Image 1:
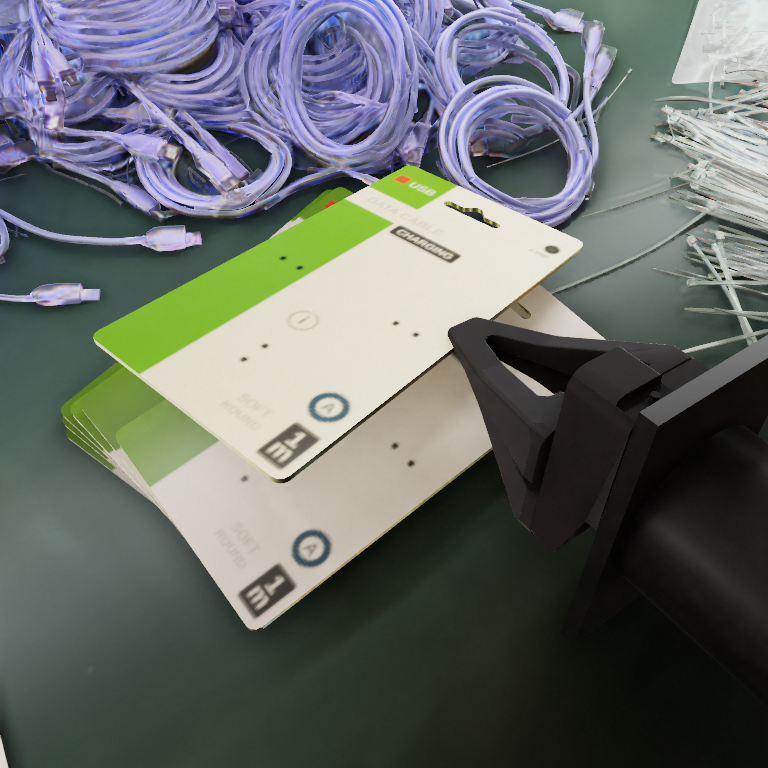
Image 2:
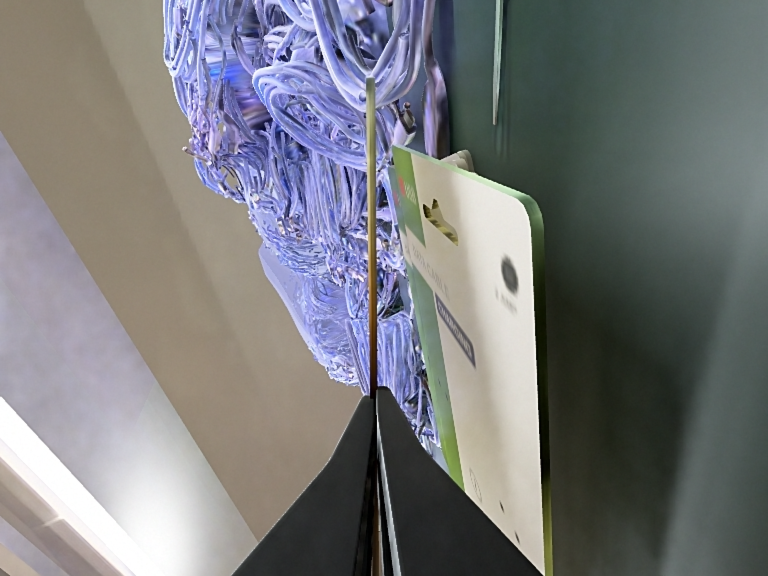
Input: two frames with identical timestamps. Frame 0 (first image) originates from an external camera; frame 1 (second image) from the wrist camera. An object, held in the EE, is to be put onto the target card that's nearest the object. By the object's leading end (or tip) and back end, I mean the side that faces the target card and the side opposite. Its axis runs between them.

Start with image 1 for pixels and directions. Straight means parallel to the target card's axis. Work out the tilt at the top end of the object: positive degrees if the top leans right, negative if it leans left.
+4°
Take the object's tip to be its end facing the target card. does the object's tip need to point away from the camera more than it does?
yes
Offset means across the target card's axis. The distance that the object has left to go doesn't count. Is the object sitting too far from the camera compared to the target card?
Yes
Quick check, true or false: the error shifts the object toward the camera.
False
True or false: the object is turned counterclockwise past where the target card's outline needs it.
True
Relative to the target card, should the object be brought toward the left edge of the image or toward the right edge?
It should be brought toward the right edge.
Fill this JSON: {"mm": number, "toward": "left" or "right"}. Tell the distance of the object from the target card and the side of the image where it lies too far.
{"mm": 1.3, "toward": "left"}
